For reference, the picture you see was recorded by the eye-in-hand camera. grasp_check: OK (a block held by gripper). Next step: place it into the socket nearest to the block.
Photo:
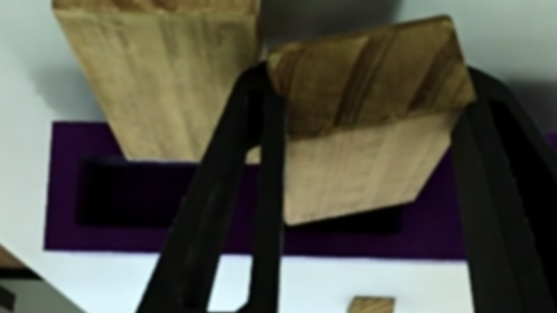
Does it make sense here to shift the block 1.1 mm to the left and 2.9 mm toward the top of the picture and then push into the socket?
No. That move goes the wrong way. Swing the block's back end 8 degrees toward the bottom of the picture, pivoting on its leading end. Twist it 12 degrees clockwise, as seen from its back end. Shift the block 1.1 mm to the left and 2.9 mm toward the bottom of the picture. Then push it straight in.
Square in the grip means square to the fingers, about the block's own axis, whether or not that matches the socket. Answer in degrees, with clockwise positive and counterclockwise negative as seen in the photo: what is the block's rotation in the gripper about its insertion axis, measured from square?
-13°
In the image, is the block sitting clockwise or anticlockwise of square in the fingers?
anticlockwise
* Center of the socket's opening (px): (335, 196)
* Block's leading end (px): (342, 180)
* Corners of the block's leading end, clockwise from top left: (271, 160), (398, 135), (415, 201), (285, 227)
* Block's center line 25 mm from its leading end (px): (352, 145)
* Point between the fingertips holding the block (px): (368, 91)
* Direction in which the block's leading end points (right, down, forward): [0.02, 0.31, 0.95]
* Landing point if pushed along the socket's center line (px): (340, 183)
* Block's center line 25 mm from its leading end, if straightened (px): (355, 164)
